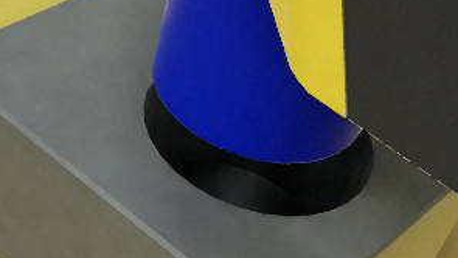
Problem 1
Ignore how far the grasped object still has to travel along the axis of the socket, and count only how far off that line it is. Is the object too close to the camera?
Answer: No.

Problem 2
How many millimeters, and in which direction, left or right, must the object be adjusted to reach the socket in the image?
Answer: 1.9 mm, right

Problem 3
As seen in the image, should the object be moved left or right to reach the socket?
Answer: Right

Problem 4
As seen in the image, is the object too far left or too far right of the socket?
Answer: Too far left
